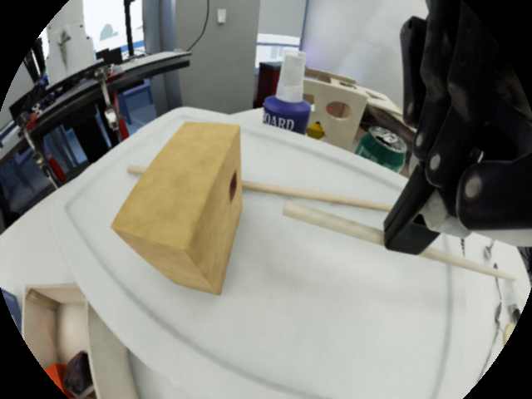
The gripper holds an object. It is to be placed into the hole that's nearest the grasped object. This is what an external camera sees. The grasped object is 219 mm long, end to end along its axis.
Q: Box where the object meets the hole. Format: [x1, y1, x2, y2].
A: [200, 140, 360, 300]
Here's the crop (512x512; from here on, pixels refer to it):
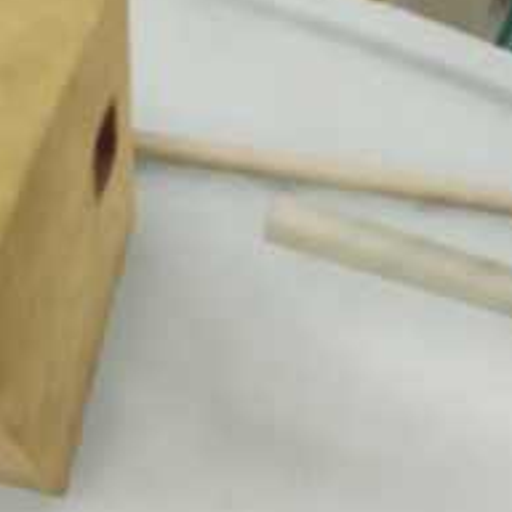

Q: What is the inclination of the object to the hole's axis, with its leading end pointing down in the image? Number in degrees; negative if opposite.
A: -9

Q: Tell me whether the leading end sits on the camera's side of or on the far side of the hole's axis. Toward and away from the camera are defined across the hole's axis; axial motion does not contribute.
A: far side

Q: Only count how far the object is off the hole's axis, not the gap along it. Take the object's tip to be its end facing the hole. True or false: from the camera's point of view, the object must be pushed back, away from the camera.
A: False

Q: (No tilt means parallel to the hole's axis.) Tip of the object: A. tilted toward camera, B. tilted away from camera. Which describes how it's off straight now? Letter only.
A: B

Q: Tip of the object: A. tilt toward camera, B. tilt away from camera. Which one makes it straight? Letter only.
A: A

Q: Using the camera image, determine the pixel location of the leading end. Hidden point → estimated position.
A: (269, 216)

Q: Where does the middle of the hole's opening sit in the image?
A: (105, 150)

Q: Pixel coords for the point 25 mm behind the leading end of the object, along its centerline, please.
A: (443, 270)

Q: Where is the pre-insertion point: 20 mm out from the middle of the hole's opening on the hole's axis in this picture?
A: (261, 173)

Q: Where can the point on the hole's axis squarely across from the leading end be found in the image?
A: (278, 176)

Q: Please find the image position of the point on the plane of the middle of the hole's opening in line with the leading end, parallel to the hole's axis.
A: (108, 190)
